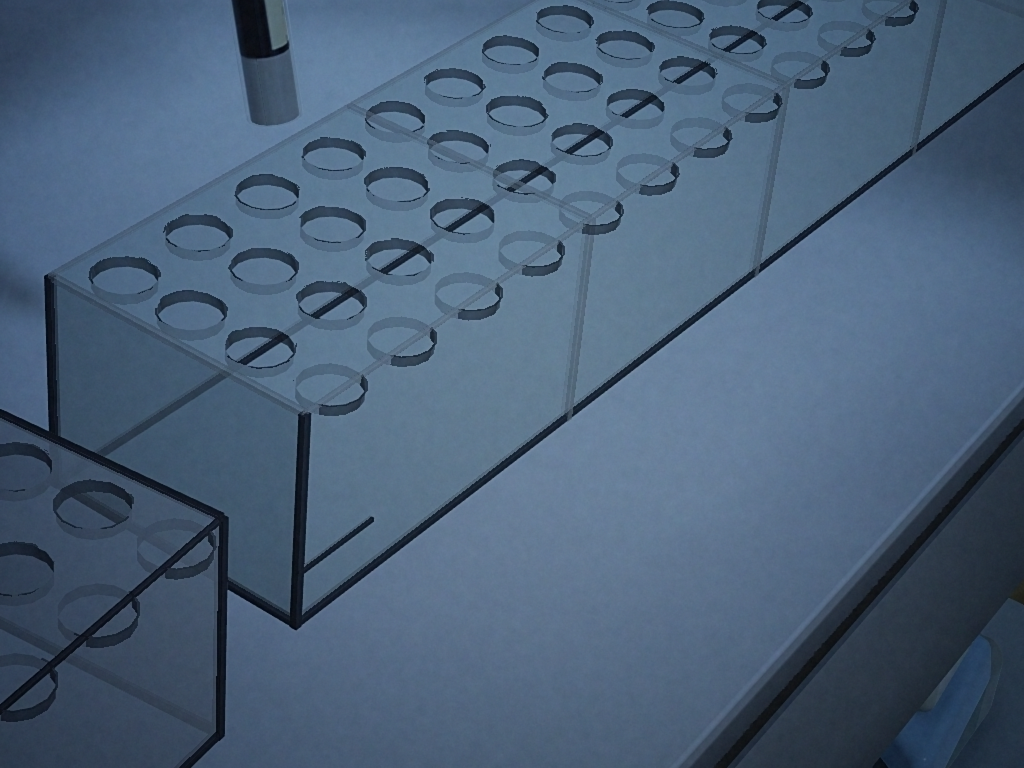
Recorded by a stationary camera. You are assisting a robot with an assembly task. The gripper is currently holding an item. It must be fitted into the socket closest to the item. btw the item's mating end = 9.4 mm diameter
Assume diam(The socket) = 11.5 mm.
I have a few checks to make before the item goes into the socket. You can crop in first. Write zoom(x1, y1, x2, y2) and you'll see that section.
zoom(50, 10, 570, 530)
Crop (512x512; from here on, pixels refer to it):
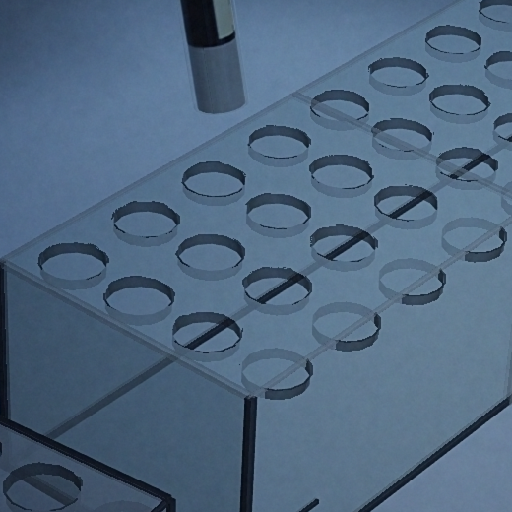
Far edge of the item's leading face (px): [222, 93]
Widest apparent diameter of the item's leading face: 57 px
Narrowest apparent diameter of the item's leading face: 21 px
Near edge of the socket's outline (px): [210, 271]
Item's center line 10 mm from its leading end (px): [212, 48]
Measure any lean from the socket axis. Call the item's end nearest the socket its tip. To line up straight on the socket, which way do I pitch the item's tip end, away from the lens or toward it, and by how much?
Away from the lens, 9°
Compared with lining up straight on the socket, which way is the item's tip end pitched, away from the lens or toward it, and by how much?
Toward the lens, 9°
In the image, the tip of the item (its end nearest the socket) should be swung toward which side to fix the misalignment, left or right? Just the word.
left
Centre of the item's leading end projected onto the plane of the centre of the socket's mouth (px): [218, 266]
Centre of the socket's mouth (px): [210, 252]
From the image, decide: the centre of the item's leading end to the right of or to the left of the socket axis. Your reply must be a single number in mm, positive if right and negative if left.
1
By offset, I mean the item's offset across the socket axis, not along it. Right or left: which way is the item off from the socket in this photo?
It's off to the right.
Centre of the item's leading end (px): [221, 103]
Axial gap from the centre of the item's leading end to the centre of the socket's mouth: 34 mm
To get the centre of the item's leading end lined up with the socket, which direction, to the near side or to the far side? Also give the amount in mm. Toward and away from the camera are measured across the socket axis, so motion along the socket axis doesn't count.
4 mm to the far side
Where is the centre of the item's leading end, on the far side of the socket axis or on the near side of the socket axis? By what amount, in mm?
4 mm to the near side
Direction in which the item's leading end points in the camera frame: [0.10, 0.87, 0.48]
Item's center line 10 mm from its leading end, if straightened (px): [222, 52]
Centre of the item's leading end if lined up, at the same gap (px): [213, 90]
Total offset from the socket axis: 5 mm
